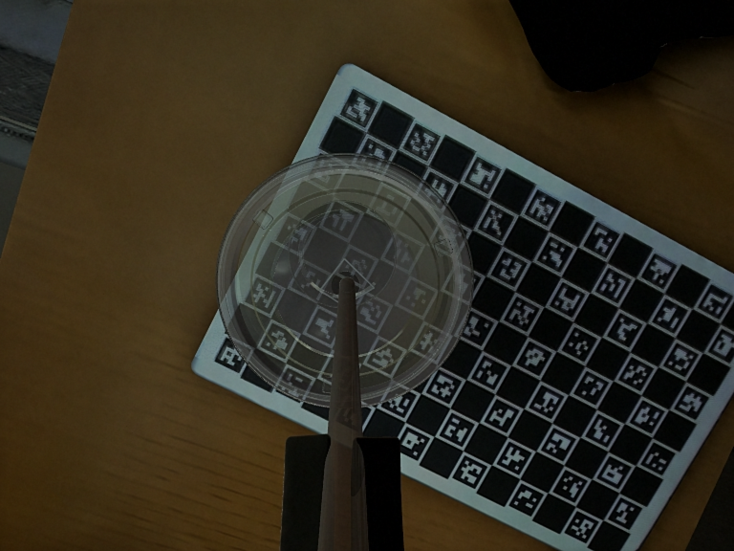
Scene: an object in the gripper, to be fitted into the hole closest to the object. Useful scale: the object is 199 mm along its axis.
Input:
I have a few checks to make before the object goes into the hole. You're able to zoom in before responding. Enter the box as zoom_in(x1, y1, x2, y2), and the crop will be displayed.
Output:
zoom_in(300, 230, 400, 330)
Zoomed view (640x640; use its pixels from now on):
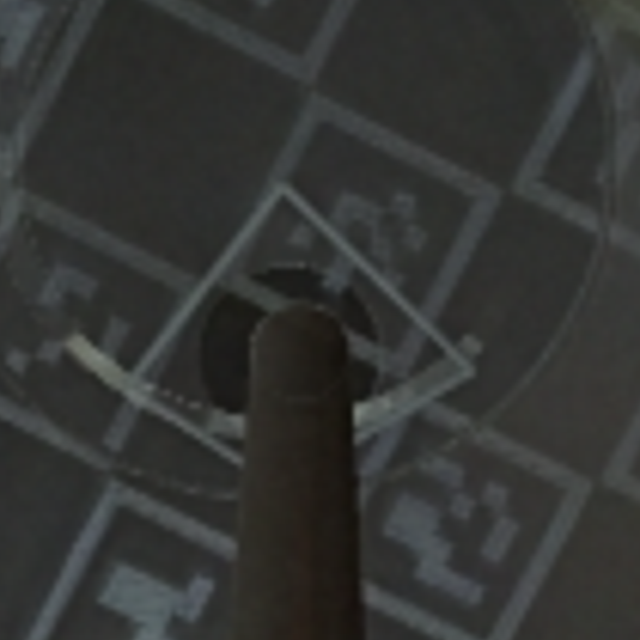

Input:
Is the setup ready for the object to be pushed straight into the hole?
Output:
Yes. It's lined up and straight, so push it straight in.

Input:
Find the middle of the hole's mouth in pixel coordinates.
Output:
(306, 339)

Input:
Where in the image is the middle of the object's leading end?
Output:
(301, 352)

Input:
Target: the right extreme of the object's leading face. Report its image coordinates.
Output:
(352, 352)

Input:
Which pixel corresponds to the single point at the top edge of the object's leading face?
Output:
(300, 301)

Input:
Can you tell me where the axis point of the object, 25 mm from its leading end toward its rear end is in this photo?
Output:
(299, 437)

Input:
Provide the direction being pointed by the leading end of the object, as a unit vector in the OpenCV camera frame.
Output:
[-0.03, -0.17, 0.99]

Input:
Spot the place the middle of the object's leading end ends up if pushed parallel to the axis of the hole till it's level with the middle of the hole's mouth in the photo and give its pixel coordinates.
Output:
(302, 332)
